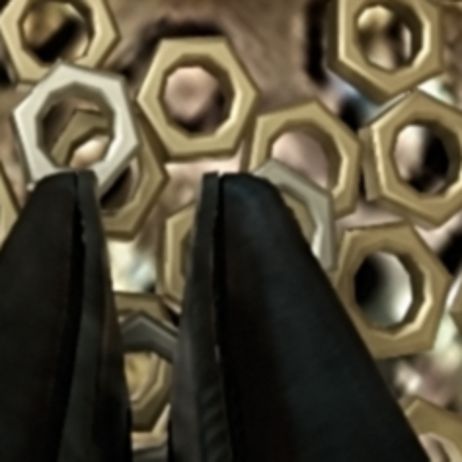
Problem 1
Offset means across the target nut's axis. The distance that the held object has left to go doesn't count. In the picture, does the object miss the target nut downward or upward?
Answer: It misses downward in the picture.

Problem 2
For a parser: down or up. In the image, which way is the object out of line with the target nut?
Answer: down

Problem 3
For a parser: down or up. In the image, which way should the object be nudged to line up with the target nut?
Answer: up

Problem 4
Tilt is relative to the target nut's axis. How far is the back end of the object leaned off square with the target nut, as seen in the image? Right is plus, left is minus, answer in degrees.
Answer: -8°

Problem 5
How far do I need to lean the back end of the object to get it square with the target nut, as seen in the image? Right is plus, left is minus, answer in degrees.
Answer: 8°

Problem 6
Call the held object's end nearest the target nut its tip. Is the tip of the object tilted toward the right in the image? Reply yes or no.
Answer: yes

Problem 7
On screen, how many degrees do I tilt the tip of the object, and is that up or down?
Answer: 4°, down
